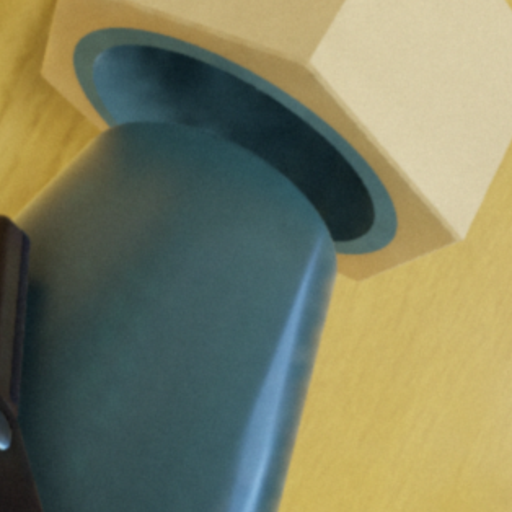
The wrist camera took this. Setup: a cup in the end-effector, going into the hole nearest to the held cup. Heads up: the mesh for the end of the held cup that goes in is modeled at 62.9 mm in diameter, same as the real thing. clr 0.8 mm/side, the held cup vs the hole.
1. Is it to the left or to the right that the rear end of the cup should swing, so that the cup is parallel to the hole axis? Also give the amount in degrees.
left, 1 degree
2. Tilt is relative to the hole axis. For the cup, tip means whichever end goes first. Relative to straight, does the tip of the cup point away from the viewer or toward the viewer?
away
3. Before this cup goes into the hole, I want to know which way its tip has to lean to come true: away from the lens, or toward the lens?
Toward the lens
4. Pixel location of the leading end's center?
(207, 218)
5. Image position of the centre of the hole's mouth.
(228, 150)
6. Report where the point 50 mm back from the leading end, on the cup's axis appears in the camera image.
(81, 441)
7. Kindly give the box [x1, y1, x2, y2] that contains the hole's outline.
[93, 44, 374, 241]
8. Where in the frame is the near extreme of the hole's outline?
(262, 91)
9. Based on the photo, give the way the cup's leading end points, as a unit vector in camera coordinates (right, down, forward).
[0.41, -0.67, 0.62]
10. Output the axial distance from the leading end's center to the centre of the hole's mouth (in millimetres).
15 mm
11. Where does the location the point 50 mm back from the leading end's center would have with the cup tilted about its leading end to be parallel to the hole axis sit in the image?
(67, 451)
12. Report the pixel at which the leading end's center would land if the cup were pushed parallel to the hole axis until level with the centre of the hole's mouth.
(243, 159)
